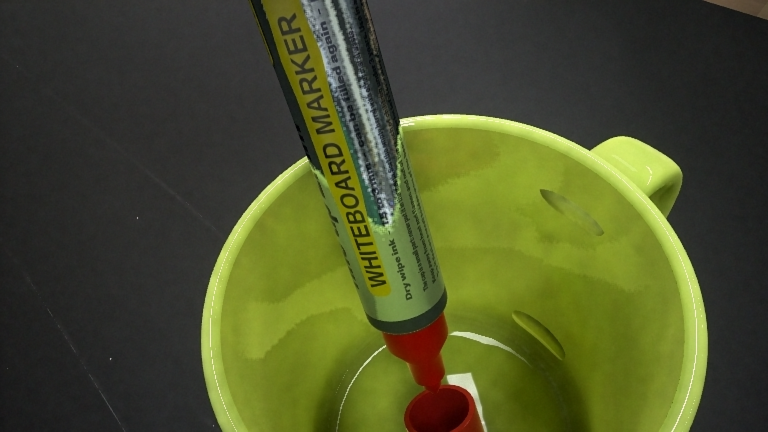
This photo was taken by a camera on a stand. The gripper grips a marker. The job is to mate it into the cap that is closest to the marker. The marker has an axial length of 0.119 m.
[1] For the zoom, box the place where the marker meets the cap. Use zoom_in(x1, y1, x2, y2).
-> zoom_in(360, 252, 540, 432)
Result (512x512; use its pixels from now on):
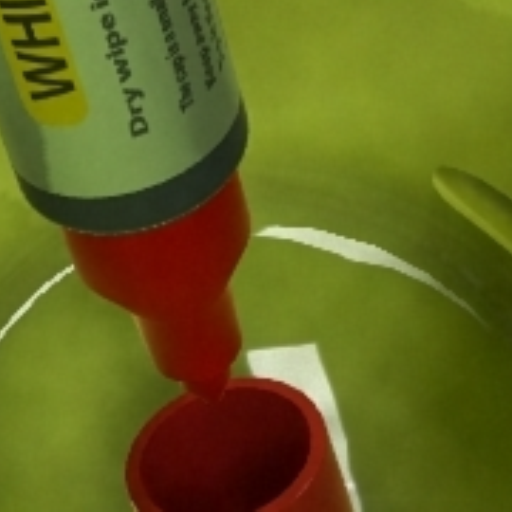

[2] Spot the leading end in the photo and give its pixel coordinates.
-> (213, 399)

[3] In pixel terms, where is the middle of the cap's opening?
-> (223, 451)

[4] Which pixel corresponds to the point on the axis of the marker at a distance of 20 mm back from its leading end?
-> (156, 220)

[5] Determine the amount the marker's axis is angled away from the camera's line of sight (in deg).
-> 43.5

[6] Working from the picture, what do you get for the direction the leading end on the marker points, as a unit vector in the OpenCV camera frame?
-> [0.27, 0.84, 0.48]

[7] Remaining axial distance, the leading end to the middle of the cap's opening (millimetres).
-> 7 mm

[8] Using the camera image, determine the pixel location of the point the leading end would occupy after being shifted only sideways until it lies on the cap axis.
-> (201, 391)

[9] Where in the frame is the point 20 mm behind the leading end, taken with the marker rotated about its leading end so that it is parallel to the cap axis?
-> (142, 207)

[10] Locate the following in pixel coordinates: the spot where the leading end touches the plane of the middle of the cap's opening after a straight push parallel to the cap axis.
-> (236, 459)

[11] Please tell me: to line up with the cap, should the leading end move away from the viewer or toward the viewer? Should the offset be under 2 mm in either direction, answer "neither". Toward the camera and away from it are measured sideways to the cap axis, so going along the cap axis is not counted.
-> neither

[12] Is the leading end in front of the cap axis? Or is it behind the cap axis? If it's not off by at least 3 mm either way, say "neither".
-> neither

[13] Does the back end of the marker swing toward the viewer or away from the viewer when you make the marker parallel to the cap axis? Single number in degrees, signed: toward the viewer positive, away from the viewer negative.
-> -6.1

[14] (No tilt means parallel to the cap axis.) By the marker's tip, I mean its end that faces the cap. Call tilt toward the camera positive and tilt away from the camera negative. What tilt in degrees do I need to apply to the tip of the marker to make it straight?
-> +6.1°

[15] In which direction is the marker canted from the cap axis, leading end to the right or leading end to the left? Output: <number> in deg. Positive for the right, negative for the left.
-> -1.8

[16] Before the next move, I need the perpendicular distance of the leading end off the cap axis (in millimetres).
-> 2
